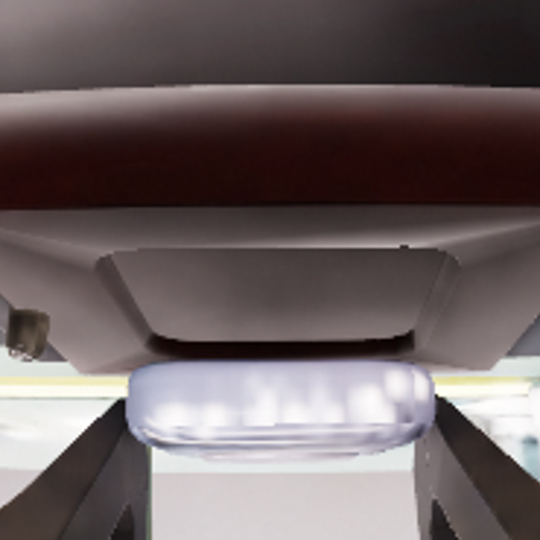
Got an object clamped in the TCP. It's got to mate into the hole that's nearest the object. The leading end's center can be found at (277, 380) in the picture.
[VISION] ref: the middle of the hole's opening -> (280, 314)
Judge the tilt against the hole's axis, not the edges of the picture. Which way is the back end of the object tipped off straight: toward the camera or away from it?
The back end is tipped away from the camera.

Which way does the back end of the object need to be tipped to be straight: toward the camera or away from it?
The back end needs to be tipped toward the camera.

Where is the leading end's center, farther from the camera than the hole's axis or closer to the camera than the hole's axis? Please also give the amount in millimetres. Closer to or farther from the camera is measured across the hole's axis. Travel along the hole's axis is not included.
Closer, 2.3 mm

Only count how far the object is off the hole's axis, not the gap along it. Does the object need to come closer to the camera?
No.

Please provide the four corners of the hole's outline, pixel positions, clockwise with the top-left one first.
(78, 250), (473, 246), (418, 358), (149, 360)

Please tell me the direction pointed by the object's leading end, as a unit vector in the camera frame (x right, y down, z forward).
[-0.02, -0.97, 0.22]

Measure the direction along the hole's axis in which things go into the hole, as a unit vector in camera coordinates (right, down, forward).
[-0.03, -0.94, 0.33]

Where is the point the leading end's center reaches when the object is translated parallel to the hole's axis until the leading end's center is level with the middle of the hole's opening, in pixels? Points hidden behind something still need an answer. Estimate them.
(277, 309)
